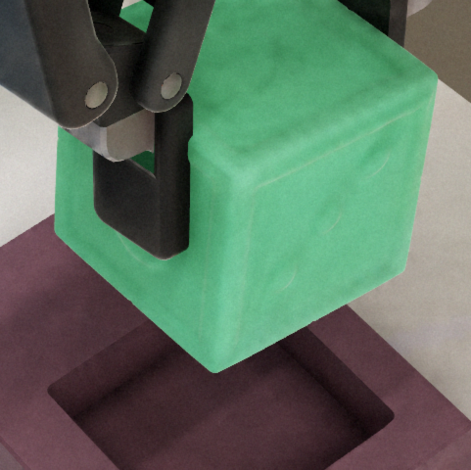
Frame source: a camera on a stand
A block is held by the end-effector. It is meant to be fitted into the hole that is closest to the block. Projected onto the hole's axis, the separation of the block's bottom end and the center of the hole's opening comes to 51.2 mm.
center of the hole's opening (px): (220, 402)
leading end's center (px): (228, 253)
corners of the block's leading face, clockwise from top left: (49, 234), (242, 141), (408, 273), (213, 380)
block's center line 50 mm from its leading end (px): (245, 64)
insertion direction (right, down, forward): [0.04, 0.62, 0.78]
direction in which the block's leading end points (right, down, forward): [-0.05, 0.75, 0.66]
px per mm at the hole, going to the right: 4.4
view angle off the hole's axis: 34°
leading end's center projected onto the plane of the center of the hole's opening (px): (234, 392)
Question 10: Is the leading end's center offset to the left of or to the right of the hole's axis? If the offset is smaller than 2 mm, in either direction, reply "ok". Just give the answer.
right
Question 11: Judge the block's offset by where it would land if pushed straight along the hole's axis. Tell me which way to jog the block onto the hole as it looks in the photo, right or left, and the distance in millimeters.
Left, 3 millimeters
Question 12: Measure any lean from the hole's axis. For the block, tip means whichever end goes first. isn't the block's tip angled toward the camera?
yes
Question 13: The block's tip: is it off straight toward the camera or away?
Toward, by 10°.
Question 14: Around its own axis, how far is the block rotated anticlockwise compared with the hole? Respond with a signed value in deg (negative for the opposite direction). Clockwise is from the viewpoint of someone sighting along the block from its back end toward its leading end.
1
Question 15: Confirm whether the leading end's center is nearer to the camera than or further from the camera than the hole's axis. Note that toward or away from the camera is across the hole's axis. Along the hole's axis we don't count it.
further
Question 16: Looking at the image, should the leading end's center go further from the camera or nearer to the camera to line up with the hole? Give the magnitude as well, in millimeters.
nearer, 3 mm
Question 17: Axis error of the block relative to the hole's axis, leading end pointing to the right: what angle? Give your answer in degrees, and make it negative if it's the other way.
-6
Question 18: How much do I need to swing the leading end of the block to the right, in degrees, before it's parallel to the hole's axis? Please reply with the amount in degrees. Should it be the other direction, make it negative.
6
